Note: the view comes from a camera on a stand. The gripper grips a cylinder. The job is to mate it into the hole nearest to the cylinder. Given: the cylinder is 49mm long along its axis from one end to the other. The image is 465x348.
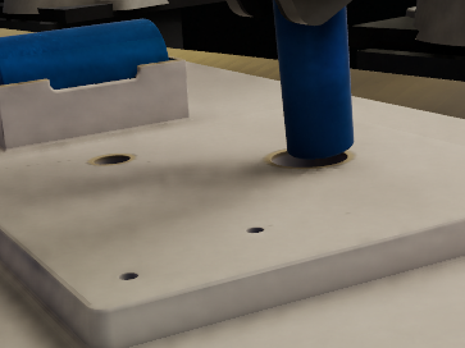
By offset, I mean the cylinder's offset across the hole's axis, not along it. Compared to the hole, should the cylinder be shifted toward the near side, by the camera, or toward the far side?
Toward the far side, 3 mm.
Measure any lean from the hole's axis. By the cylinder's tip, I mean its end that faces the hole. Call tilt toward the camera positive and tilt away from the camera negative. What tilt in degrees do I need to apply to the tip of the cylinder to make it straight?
+5.5°
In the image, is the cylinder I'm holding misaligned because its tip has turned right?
Yes
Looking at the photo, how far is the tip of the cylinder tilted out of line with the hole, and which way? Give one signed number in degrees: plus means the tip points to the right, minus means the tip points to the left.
4.0°
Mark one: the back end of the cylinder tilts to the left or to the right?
left
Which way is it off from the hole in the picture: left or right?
Right
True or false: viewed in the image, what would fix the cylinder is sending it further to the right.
False
